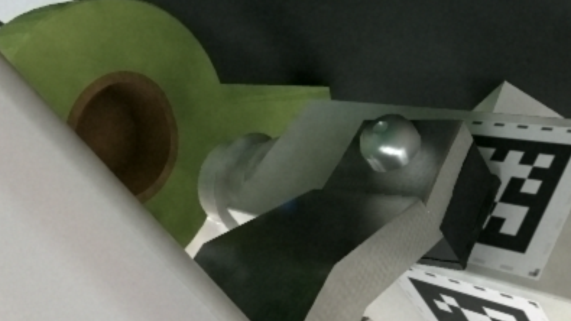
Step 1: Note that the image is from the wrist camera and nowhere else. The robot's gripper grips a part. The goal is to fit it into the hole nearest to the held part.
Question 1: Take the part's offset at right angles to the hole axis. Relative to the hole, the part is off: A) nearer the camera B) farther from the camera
B
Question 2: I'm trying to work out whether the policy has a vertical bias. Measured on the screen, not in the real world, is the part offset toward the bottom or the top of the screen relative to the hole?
Bottom
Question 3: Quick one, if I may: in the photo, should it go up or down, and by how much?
Up, 8.4 mm
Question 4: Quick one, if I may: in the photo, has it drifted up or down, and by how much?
Down, 8.4 mm
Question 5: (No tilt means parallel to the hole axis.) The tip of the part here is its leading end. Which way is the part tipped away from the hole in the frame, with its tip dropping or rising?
rising
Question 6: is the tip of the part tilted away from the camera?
yes
